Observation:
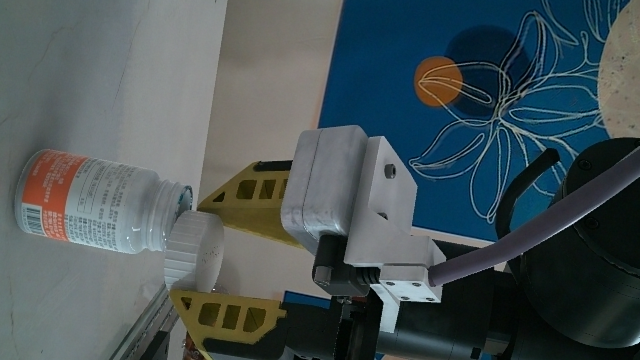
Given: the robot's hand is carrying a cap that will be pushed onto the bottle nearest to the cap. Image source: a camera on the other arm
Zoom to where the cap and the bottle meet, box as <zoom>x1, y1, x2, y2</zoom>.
<zoom>90, 130, 290, 330</zoom>
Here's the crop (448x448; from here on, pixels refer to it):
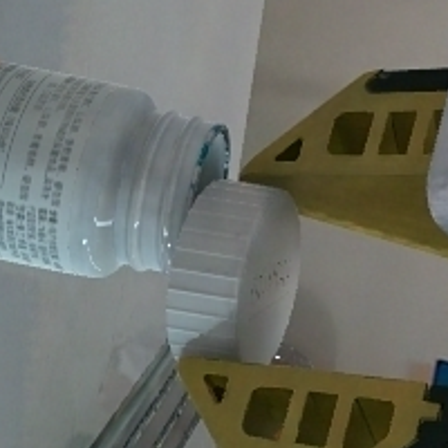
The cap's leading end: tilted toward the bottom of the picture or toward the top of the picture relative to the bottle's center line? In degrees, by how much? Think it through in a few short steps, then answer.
Leading end at (205, 273)
10 mm back along its center line: (248, 280)
If it were straight, that would be at (250, 282)
The difference has a component of 1.8 px toward the top of the picture
At about 4.61 px/mm, that's 1.8 / 4.61 = 0.4 mm
Its back end leans asin(0.4 / 10) = 2° that way, so its leading end points toward the bottom of the picture
So: 2 degrees down
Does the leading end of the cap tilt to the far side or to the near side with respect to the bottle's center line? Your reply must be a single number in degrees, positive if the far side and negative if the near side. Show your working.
If it were straight, the cap would be seen about 79° from end-on
It's seen about 70° from end-on
Its back end leans 79 - 70 = 9° to the near side, so its leading end points to the far side
So: 9
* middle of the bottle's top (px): (209, 200)
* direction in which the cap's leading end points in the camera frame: [-0.98, -0.14, 0.16]
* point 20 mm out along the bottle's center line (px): (295, 218)
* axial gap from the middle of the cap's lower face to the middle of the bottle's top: 4.1 mm
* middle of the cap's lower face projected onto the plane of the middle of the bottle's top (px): (187, 269)
